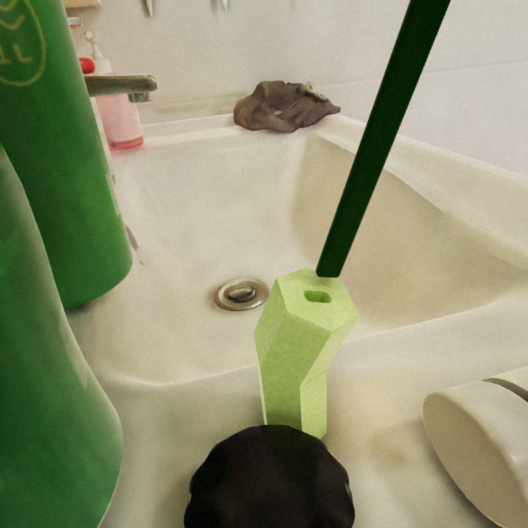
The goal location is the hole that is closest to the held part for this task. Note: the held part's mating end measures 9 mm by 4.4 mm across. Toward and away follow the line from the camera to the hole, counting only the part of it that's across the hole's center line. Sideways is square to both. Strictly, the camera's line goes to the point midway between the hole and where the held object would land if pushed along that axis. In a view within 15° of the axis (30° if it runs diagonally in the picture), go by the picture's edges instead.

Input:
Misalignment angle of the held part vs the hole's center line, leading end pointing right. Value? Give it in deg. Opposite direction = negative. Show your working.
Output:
Leading end at x=326, y=275
50 mm back along its center line: x=377, y=138
If it were straight, that would be at x=393, y=144
The difference has a component of 16.8 px left
At about 3.59 px/mm, that's 16.8 / 3.59 = 4.7 mm
Its back end leans asin(4.7 / 50) = 5° that way, so its leading end points right
Answer: 5
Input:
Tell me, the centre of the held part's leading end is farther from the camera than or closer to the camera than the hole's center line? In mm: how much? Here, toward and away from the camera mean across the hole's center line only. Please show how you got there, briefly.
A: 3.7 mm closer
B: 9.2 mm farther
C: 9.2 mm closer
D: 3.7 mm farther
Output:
Leading end at x=326, y=275, hole at x=317, y=296
Gap along the axis ≈ 3.2 mm
Pushed straight in, it lands at x=323, y=282
Its miss has a component of 15.5 px farther from the camera
Scale that way ≈ 1.69 px/mm
Offset = 15.5 / 1.69 = 9.2 mm
Answer: B
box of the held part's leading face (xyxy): [314, 271, 338, 279]
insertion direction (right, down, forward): [-0.28, 0.75, 0.60]
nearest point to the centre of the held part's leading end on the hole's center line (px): x=321, y=290
